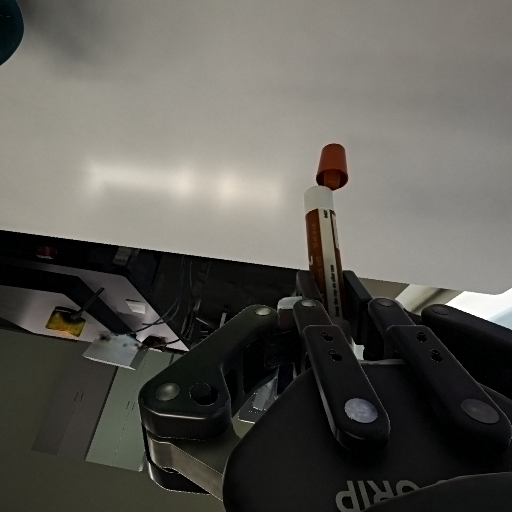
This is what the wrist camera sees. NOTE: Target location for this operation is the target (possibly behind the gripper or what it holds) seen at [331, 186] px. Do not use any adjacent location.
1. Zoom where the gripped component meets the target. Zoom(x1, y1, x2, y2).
zoom(270, 160, 370, 260)
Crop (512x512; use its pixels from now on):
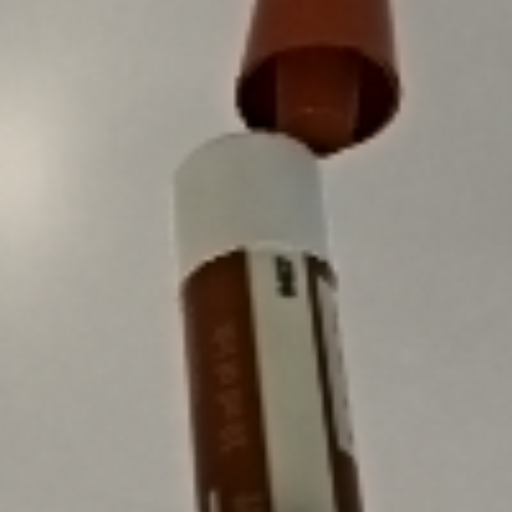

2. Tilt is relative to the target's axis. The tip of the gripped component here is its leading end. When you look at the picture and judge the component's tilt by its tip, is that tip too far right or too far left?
The tip is too far left.

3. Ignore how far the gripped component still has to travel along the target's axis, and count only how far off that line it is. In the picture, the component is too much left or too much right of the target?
Too much left

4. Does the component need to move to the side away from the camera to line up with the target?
No
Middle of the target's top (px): (315, 135)
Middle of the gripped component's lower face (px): (244, 178)
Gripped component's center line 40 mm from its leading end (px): (274, 470)
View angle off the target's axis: 48°
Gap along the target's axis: 2.8 mm
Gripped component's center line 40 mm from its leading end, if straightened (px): (220, 469)
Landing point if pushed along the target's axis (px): (246, 160)
